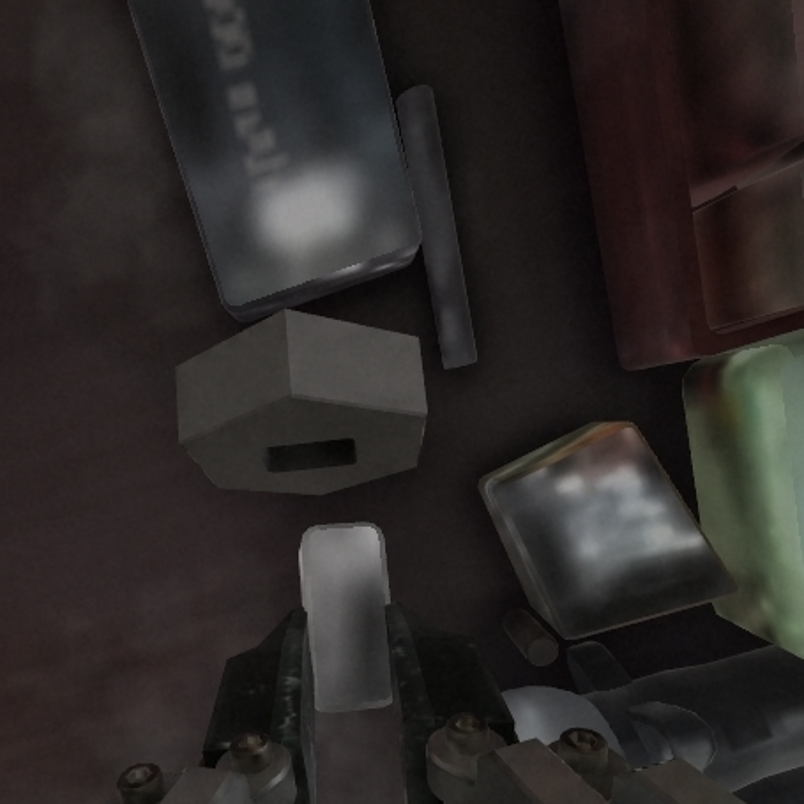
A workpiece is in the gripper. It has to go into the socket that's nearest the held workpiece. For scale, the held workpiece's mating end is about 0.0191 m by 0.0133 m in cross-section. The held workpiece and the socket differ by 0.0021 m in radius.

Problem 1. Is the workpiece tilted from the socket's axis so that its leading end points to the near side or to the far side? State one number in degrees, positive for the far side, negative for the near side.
0.8
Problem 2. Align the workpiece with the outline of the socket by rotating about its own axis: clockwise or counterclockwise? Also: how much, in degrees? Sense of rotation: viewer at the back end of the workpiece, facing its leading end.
Counterclockwise, 10.1°
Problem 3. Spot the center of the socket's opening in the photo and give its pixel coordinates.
(309, 456)
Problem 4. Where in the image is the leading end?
(339, 529)
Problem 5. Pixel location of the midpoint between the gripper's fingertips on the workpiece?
(345, 614)
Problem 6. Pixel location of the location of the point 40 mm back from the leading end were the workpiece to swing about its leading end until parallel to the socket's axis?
(354, 701)
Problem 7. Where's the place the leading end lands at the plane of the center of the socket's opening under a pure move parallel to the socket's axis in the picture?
(331, 448)
